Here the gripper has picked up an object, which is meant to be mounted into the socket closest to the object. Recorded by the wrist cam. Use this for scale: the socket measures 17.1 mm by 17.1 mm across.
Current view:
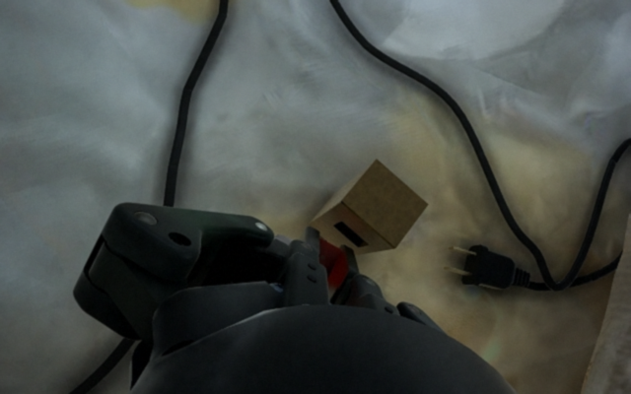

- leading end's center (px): (326,244)
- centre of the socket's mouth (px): (350,234)
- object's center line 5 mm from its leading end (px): (321,253)
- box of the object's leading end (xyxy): [309, 234, 344, 253]
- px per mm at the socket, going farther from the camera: 0.5
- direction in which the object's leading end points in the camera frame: [0.45, -0.84, 0.30]
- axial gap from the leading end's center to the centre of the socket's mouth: 9.8 mm
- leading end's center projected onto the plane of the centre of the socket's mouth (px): (338,229)
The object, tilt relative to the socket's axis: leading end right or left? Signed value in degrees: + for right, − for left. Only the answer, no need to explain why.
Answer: -12
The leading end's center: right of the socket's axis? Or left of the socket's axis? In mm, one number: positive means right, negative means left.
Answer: -6.1
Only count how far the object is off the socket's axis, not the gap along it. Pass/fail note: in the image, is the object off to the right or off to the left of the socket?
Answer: Off to the left
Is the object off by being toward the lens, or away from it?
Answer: Away from the lens, 6.5 mm.
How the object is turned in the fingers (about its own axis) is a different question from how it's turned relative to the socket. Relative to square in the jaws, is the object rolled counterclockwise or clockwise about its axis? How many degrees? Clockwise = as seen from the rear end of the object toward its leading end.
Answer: 1° counterclockwise
